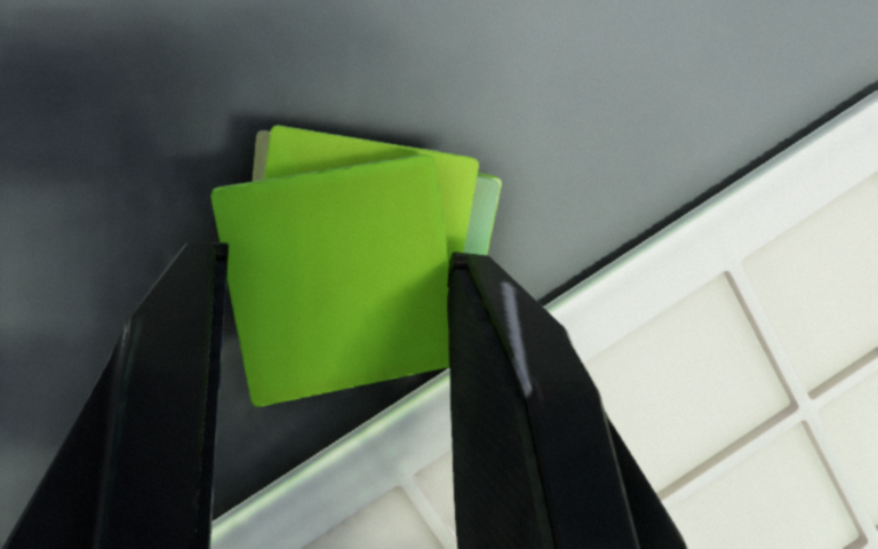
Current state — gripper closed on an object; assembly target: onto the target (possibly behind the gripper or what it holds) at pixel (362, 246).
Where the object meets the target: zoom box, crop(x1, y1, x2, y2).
crop(0, 49, 500, 549)
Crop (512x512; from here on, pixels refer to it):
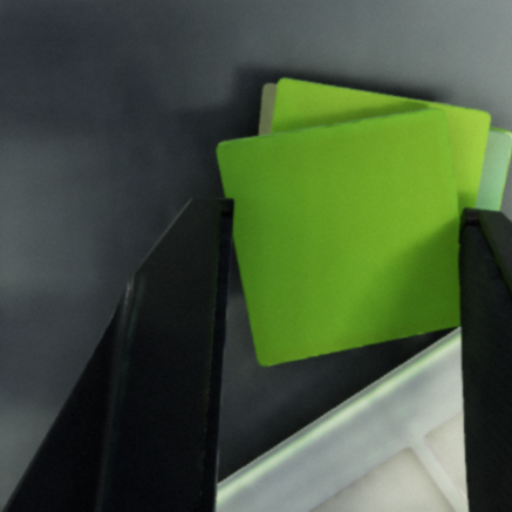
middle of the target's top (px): (371, 202)
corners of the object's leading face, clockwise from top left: (215, 142), (439, 106), (470, 316), (258, 360)
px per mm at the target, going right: 8.0
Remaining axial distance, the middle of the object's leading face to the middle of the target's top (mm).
Hard to tell from nearly end-on: about 0 to 9 mm. A look from the side would help.
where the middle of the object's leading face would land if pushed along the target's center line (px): (346, 226)
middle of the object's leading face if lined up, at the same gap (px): (374, 208)
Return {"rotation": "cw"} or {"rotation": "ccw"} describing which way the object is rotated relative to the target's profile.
{"rotation": "ccw"}
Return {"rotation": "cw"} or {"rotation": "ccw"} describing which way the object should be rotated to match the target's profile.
{"rotation": "cw"}
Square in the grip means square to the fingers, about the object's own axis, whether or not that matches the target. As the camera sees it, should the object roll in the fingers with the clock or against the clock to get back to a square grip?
with the clock
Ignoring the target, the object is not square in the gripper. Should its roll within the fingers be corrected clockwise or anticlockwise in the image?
Clockwise
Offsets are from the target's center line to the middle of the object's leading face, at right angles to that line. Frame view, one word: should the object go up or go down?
up
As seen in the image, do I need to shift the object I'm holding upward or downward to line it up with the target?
upward
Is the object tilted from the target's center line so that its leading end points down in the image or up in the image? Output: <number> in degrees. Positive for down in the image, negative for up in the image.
2.6
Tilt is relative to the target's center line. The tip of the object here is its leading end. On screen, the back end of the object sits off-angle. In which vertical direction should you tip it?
Down
